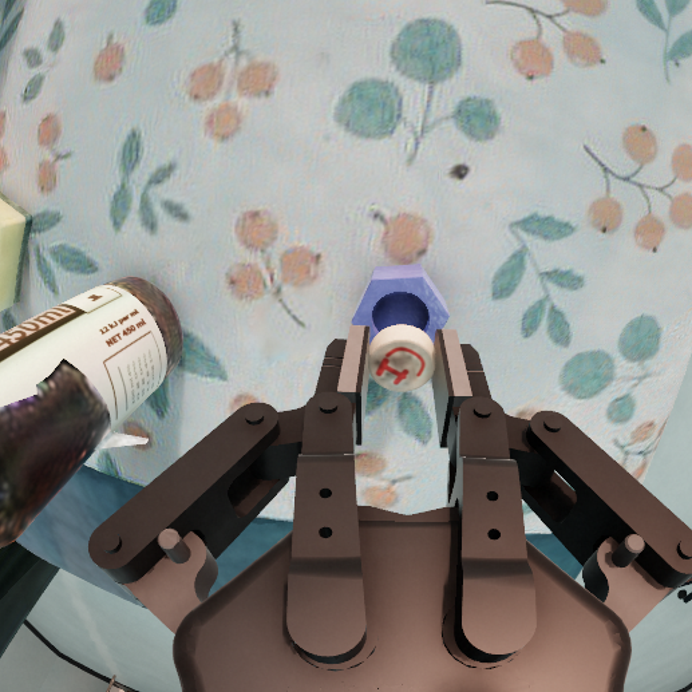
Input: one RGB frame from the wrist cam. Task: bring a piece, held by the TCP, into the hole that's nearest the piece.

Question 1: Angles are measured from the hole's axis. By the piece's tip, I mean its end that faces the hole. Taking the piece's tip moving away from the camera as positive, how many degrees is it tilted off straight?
-9°

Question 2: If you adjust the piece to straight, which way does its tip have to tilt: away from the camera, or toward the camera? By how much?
Away from the camera, 9 degrees
